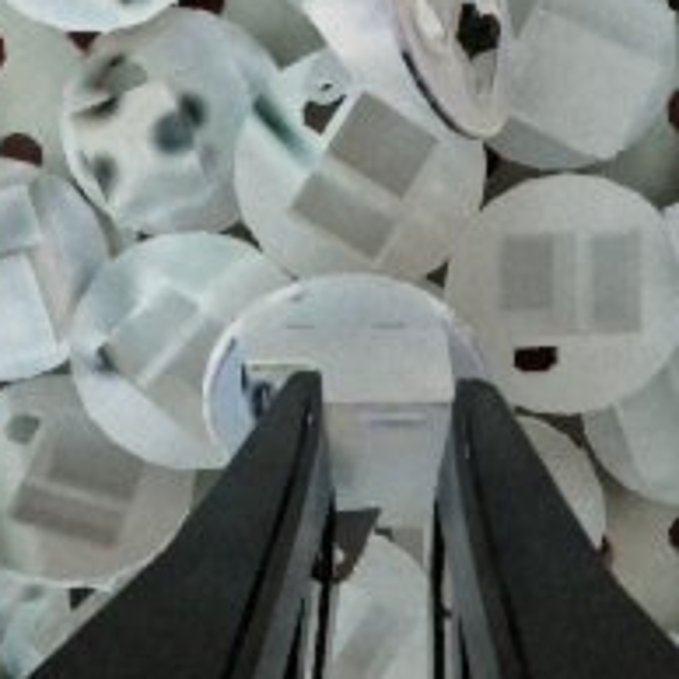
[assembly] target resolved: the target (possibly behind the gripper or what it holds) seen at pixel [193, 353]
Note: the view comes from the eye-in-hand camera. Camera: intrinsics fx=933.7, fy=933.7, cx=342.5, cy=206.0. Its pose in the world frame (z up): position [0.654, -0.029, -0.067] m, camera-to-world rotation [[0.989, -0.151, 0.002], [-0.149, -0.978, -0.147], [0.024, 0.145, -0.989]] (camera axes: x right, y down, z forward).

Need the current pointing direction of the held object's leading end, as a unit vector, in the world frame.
[0.05, 0.28, -0.96]
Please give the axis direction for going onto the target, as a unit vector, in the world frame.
[0.00, 0.00, -1.00]
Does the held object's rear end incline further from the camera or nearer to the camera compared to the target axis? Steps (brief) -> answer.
Leading end at (346, 390)
20 mm back along its center line: (350, 510)
If it were straight, that would be at (352, 460)
The difference has a component of 53.7 px further from the camera
At about 9.66 px/mm, that's 53.7 / 9.66 = 5.6 mm
Its rear end leans asin(5.6 / 20) = 16° that way, so its leading end points nearer to the camera
Answer: Further
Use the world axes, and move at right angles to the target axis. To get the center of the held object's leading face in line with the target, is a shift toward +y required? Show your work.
Move to the right ≈ -19.9 mm, along [0.94, -0.33, 0.00]
Move further from the camera ≈ 4.1 mm, along [-0.33, -0.94, 0.00]
y: -19.9 × -0.33 + 4.1 × -0.94 = 2.7 mm
Answer: Yes
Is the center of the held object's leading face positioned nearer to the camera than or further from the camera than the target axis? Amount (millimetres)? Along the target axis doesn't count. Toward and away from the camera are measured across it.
Nearer, 4.1 mm
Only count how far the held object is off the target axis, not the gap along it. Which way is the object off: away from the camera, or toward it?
toward
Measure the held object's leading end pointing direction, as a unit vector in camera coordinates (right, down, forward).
[-0.01, -0.42, 0.91]
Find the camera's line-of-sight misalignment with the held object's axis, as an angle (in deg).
36°
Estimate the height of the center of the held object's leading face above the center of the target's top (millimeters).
16.4 mm
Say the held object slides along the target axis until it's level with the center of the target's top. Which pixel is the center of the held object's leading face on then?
(343, 349)
